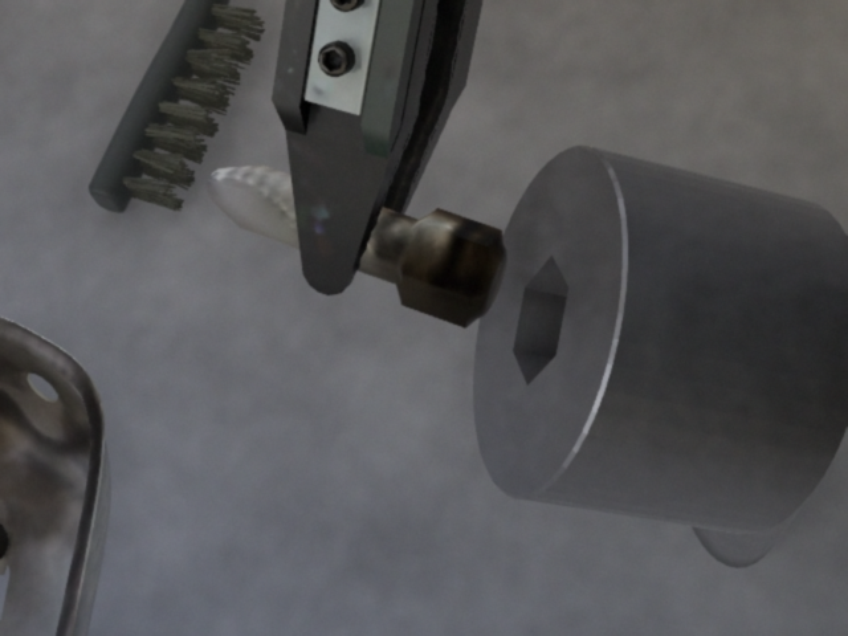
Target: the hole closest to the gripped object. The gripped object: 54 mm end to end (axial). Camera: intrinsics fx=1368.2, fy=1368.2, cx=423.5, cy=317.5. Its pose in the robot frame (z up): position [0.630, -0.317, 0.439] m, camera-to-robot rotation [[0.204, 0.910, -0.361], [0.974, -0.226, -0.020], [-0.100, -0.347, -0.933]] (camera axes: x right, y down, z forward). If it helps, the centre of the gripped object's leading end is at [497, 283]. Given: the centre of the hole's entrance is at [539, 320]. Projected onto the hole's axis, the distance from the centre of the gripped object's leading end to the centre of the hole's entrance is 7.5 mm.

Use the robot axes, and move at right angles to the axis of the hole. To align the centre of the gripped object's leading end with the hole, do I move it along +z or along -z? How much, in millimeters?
+z, 1 mm
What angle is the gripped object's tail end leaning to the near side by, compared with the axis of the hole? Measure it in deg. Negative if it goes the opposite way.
-29
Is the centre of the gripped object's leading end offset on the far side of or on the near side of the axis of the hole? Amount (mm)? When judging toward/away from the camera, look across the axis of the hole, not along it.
Far side, 4 mm
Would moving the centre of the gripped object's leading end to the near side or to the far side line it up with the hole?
Near side
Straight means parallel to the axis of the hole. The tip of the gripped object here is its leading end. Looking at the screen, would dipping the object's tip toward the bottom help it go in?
No
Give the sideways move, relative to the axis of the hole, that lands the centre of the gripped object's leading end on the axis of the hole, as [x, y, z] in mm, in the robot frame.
[5.7, -0.9, 1.4]
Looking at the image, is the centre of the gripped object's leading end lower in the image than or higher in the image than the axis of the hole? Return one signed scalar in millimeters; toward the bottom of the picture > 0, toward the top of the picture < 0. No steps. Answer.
-5
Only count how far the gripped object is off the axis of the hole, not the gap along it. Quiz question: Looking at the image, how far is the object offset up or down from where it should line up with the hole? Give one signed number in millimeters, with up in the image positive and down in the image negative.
+5 mm
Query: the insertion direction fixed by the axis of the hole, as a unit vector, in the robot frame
[0.25, 0.86, -0.44]
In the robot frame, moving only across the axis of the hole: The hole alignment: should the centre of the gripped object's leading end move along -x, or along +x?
+x
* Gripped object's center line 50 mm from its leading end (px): [234, 191]
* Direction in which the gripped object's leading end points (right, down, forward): [0.92, 0.33, -0.19]
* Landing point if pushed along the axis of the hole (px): [537, 292]
